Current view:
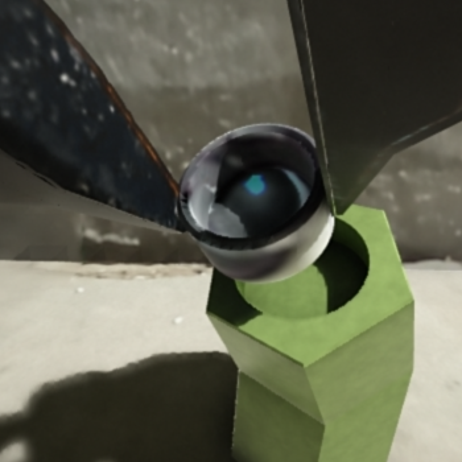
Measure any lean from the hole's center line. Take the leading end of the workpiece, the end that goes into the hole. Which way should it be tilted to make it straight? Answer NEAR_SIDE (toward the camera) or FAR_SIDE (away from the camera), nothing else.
NEAR_SIDE

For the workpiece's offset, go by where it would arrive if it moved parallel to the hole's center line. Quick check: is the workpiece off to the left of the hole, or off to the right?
It's off to the left.

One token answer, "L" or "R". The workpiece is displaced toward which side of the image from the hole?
L

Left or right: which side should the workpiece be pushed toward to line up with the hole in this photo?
right

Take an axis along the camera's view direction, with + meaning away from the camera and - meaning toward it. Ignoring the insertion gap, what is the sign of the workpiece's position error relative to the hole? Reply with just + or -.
+

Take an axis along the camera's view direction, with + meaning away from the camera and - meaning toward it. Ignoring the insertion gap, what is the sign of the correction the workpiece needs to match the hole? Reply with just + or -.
-
